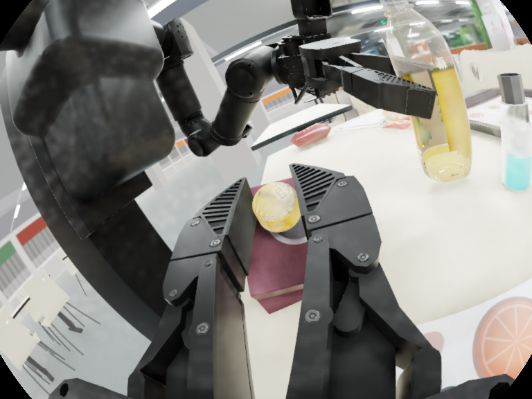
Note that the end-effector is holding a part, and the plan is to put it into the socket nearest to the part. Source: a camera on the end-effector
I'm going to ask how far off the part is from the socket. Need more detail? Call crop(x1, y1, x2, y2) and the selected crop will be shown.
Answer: crop(210, 140, 350, 280)
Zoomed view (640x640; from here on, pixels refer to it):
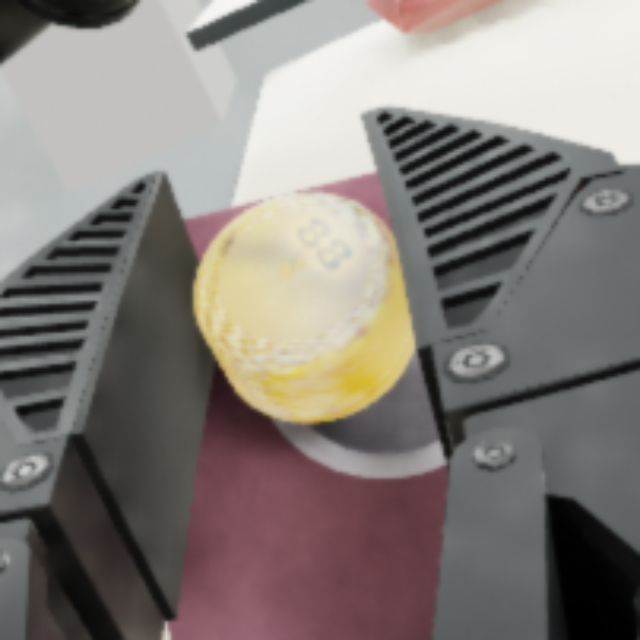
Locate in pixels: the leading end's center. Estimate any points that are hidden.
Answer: [318, 332]
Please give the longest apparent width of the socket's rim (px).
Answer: 207
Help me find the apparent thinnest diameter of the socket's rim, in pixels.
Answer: 184
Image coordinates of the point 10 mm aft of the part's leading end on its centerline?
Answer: [303, 298]
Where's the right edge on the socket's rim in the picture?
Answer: [487, 350]
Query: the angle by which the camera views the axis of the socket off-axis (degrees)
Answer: 27
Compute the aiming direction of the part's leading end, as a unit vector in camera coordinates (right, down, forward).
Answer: [0.27, 0.55, 0.79]
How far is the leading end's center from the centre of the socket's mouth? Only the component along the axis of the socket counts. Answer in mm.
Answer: 7.1 mm
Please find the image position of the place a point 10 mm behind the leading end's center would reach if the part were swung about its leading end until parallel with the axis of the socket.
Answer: [314, 299]
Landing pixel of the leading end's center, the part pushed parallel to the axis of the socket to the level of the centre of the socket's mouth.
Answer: [321, 353]
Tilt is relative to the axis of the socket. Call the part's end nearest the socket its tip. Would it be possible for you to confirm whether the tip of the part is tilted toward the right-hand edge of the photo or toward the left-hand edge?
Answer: It is tilted toward the right-hand edge.
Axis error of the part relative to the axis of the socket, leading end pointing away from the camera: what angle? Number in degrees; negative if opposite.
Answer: -2
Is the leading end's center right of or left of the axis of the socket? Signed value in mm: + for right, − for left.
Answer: -10.0
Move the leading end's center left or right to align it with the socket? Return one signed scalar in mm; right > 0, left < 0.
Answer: +10.0
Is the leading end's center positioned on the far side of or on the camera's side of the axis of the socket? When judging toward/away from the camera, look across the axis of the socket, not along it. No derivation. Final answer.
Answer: Far side
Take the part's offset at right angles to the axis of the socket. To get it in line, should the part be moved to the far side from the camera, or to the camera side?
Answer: To the camera side, 1.2 mm.
